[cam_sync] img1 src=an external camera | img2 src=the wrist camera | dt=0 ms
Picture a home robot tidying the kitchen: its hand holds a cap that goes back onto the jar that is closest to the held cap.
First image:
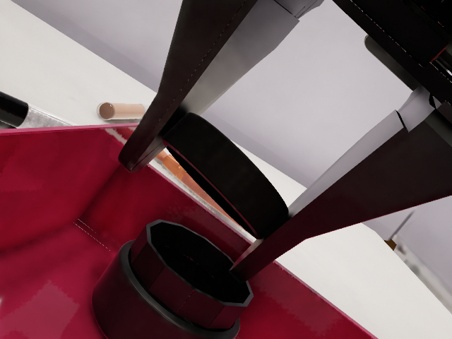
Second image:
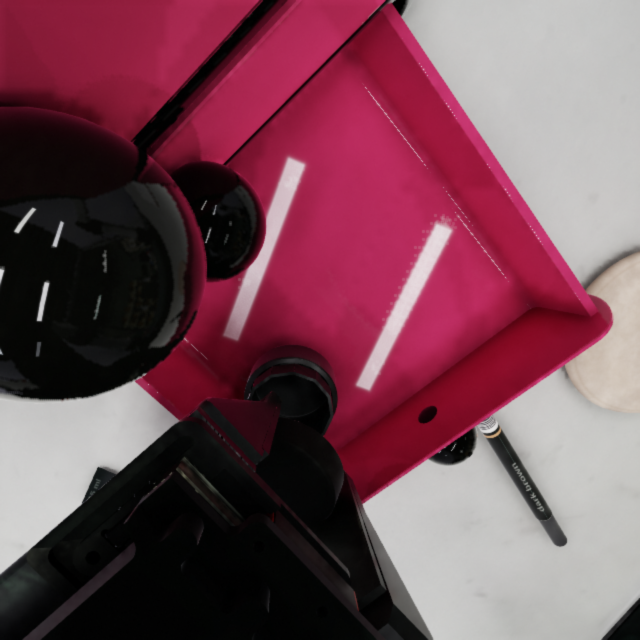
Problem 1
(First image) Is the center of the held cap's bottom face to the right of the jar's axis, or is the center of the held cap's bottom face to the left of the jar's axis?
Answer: left
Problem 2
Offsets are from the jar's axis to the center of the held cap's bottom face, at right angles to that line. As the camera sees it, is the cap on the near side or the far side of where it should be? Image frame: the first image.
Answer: the far side
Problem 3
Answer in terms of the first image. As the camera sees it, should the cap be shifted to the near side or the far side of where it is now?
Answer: the near side
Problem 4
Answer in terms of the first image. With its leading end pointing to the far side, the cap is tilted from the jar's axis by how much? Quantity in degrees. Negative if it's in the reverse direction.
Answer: -19
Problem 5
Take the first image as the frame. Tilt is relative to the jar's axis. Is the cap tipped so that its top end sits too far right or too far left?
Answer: right
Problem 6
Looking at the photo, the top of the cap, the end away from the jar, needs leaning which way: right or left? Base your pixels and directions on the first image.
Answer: left
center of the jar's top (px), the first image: (200, 260)
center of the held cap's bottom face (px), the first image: (210, 191)
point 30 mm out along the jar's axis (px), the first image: (255, 186)
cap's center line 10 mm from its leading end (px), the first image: (231, 170)
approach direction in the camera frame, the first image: [-0.57, 0.80, 0.20]
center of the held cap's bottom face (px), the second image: (291, 461)
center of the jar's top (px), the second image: (289, 411)
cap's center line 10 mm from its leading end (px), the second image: (282, 478)
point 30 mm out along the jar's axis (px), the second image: (284, 452)
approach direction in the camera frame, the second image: [-0.01, -0.31, 0.95]
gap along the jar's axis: 18 mm
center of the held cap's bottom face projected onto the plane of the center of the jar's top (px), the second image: (294, 436)
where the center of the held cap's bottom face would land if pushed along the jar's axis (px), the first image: (179, 233)
